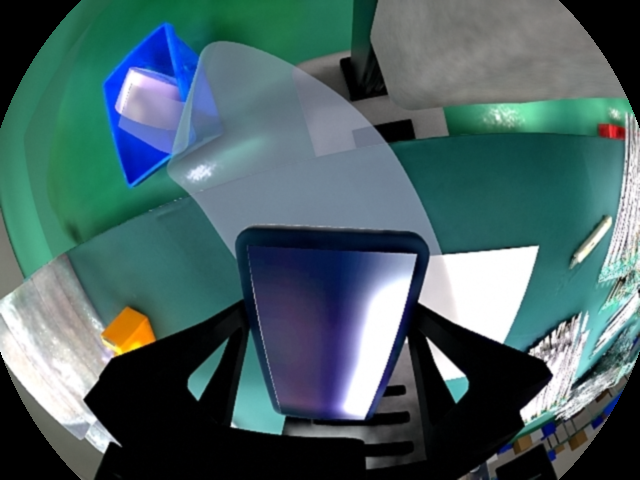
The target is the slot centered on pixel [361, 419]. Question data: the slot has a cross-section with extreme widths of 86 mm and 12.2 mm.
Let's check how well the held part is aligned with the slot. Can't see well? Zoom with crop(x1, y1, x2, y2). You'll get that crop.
crop(200, 210, 470, 480)
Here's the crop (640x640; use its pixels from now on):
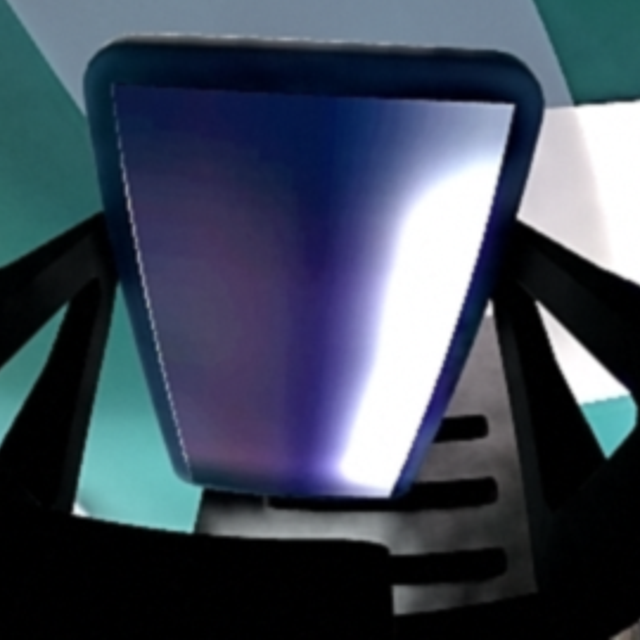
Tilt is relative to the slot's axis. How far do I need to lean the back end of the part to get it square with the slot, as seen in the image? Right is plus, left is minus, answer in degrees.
-5°
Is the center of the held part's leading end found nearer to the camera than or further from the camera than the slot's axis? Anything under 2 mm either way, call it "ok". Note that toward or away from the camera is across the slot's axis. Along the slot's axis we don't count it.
Further
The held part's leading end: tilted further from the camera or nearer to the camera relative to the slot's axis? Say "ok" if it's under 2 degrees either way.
ok
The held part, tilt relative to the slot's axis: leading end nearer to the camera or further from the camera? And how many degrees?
Further, 1 degree
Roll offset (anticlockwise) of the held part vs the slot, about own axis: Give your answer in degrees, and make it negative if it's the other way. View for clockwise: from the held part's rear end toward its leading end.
+1
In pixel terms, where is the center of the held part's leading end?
(290, 489)
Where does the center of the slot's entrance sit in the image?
(381, 497)
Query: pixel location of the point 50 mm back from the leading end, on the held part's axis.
(295, 427)
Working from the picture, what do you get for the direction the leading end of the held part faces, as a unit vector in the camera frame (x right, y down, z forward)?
[-0.01, 0.91, 0.40]
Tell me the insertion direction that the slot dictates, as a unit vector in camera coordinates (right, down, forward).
[0.07, 0.92, 0.39]
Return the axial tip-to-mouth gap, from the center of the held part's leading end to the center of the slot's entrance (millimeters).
4.0 mm
